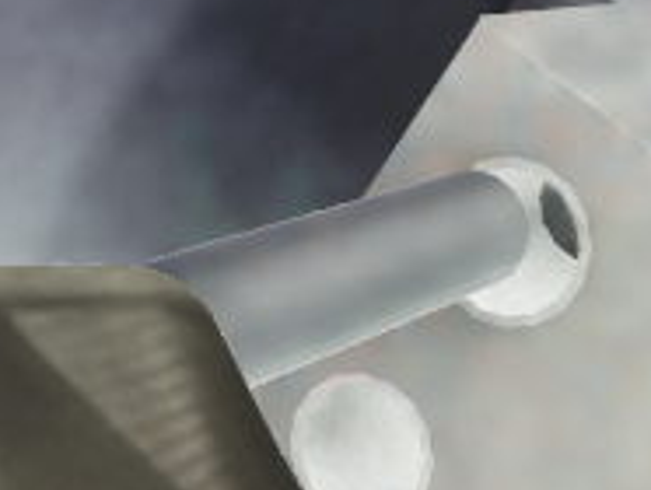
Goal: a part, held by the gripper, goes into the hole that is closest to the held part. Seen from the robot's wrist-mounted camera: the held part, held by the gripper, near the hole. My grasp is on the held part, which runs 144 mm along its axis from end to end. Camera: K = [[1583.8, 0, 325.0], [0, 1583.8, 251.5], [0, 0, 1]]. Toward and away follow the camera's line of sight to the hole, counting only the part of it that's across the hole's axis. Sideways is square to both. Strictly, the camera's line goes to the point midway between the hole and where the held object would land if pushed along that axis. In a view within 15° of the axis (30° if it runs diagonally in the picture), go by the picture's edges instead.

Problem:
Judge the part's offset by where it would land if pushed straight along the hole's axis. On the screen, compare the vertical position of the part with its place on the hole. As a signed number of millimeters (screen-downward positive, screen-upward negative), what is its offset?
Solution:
-2.3 mm
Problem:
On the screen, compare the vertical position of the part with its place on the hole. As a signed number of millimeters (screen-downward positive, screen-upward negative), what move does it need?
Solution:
+2.3 mm
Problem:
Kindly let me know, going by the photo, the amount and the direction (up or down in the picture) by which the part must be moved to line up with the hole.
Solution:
Down, 2.3 mm
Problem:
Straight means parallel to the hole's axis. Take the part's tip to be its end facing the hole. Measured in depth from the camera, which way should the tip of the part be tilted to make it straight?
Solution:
Away from the camera
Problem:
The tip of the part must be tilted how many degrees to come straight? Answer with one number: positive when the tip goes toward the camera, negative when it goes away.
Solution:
-7.7°
